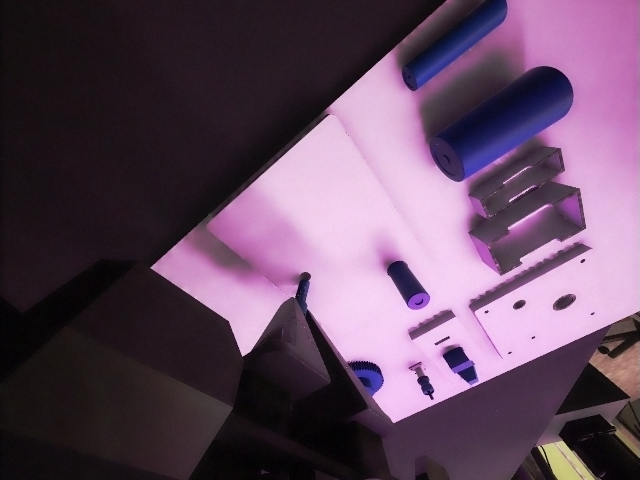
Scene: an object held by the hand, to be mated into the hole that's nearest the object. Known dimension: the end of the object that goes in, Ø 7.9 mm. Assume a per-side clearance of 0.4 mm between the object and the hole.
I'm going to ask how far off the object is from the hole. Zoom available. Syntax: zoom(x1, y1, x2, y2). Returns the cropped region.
zoom(250, 240, 350, 340)
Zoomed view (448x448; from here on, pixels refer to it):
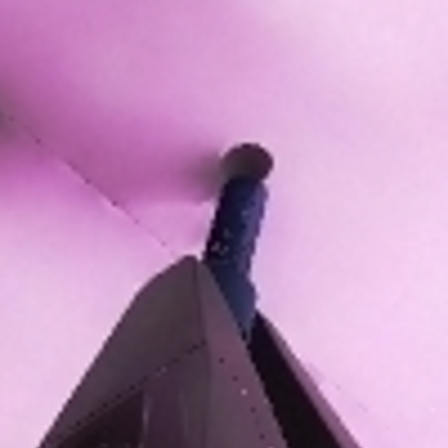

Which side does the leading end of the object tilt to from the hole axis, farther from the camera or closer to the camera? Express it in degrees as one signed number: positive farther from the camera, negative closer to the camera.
-10

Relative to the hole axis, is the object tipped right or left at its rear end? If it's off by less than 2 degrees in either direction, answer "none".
left

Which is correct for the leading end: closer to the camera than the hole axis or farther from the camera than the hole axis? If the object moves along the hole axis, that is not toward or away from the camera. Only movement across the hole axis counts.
farther

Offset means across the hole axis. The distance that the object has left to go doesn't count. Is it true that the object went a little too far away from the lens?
Yes

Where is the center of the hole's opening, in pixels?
[246, 165]

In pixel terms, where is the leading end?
[245, 190]

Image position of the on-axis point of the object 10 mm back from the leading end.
[232, 237]

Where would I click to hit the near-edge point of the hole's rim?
[245, 144]

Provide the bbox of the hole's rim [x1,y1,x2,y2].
[221, 144, 272, 185]

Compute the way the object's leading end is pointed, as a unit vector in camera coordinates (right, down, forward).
[0.15, -0.62, 0.77]

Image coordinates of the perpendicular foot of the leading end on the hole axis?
[247, 174]

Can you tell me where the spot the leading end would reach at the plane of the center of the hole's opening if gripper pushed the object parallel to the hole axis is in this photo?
[244, 181]

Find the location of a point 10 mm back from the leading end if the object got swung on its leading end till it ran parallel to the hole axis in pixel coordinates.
[247, 230]

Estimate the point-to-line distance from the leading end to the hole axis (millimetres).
3.5
